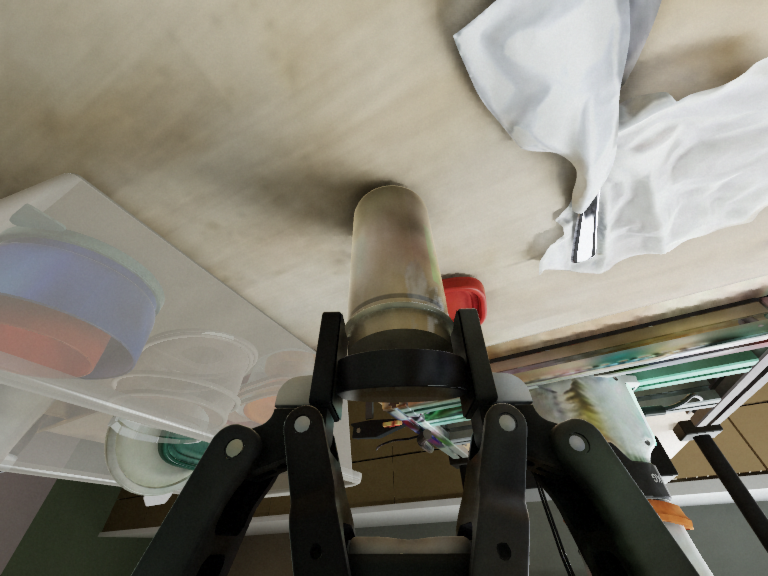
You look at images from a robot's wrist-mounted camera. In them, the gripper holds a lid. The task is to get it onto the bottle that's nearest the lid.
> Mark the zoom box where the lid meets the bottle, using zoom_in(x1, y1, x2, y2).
zoom_in(260, 220, 500, 460)
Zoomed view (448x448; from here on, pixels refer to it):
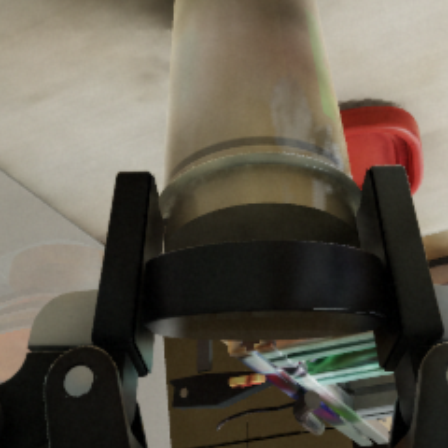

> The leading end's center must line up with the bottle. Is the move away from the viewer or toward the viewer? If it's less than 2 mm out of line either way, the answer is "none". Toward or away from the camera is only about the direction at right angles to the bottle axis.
away

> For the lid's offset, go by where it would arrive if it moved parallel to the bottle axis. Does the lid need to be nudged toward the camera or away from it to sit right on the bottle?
Away from it

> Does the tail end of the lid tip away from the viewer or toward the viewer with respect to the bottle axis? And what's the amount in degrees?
away, 15°

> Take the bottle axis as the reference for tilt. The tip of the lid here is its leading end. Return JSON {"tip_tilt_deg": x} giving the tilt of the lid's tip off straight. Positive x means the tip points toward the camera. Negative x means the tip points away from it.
{"tip_tilt_deg": 15}

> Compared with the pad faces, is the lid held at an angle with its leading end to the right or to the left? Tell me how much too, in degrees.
0°

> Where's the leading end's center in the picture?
(261, 270)

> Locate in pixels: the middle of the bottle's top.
(261, 257)

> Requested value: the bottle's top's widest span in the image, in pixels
196 px

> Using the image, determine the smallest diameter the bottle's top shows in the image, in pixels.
96 px

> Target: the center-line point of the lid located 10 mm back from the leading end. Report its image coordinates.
(263, 320)

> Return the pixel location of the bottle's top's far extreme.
(264, 299)

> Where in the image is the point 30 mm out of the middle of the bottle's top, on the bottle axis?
(270, 397)

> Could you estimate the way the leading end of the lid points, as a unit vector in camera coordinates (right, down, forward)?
[-0.01, -0.90, 0.44]

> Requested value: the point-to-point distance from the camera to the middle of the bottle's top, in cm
13.2 cm

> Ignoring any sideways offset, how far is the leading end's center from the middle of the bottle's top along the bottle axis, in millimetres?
7 mm

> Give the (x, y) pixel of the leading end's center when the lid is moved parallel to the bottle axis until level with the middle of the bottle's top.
(259, 239)

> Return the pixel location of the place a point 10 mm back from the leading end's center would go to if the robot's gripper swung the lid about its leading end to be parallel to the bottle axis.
(264, 317)
